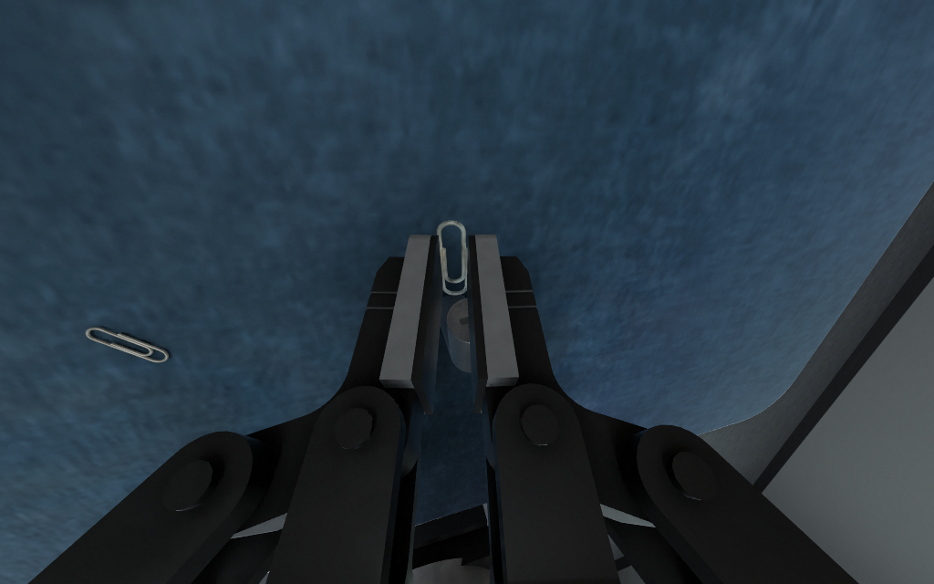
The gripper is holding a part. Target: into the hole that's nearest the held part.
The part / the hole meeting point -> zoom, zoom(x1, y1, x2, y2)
zoom(370, 200, 540, 370)
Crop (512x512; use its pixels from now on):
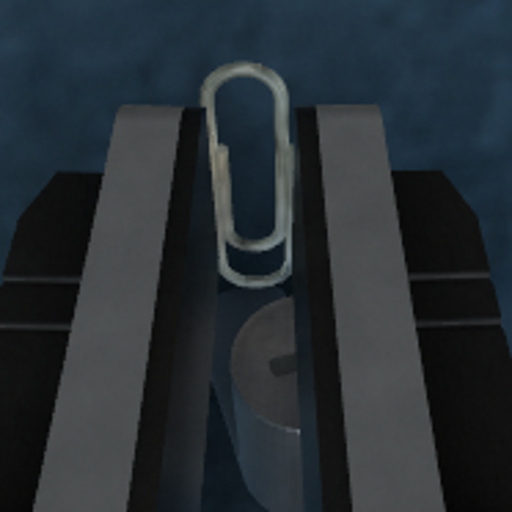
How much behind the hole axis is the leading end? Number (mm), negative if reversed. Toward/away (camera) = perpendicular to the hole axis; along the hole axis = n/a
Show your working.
Leading end at (256, 285), hole at (309, 358)
Gap along the axis ≈ 11.7 mm
Pushed straight in, it lands at (260, 344)
Its miss has a component of 14.4 px away from the viewer
Scale that way ≈ 7.35 px/mm
Offset = 14.4 / 7.35 = 2.0 mm
So: 2.0
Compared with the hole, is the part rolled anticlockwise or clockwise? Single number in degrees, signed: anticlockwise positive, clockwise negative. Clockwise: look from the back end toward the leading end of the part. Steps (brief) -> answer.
Across its leading end, its midline runs from (226, 285) to (286, 284)
Matched to the hole, that would run from (227, 292) to (285, 278)
So it's rolled about 15° clockwise
So: -15
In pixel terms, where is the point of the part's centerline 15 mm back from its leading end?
(253, 185)
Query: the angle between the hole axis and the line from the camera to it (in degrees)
31
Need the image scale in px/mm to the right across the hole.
8.7
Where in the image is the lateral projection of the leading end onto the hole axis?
(311, 299)
